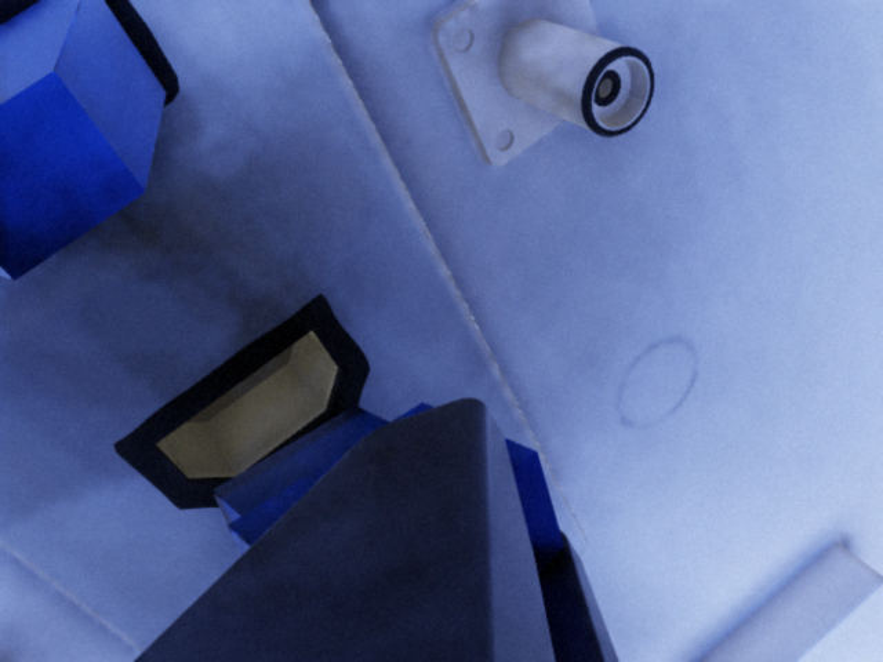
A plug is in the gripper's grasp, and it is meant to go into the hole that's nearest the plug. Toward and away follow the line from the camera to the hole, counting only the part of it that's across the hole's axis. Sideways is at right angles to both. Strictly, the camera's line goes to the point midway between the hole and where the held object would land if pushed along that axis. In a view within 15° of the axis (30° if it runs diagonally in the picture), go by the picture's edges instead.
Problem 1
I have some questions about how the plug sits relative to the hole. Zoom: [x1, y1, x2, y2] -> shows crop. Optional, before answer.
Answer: [50, 230, 400, 580]
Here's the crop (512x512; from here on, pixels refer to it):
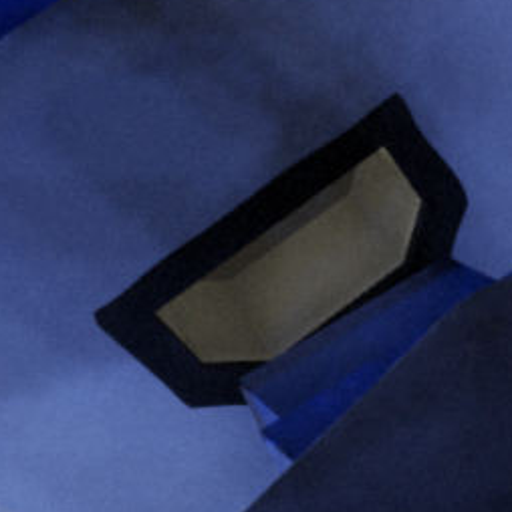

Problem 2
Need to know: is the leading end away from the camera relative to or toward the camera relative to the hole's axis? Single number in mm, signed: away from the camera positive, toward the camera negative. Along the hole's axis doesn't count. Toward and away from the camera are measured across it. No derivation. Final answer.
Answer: 6.3

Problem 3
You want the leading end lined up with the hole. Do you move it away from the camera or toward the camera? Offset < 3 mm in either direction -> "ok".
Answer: toward

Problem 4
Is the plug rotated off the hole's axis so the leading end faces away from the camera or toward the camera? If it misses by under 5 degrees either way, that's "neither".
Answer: away

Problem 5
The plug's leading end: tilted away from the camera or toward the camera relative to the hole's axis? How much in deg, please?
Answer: away, 11 degrees

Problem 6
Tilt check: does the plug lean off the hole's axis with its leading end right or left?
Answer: left

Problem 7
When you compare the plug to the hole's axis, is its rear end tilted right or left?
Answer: right

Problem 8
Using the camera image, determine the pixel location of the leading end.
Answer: (366, 362)

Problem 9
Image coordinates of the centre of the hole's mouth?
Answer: (303, 273)

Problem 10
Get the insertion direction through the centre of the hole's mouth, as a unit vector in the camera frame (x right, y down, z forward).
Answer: [-0.49, -0.44, 0.76]

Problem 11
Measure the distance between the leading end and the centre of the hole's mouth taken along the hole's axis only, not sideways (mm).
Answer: 4.0 mm

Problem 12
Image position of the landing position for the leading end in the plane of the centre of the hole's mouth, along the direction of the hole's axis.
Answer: (345, 330)

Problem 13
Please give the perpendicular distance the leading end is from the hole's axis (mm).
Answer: 6.3 mm
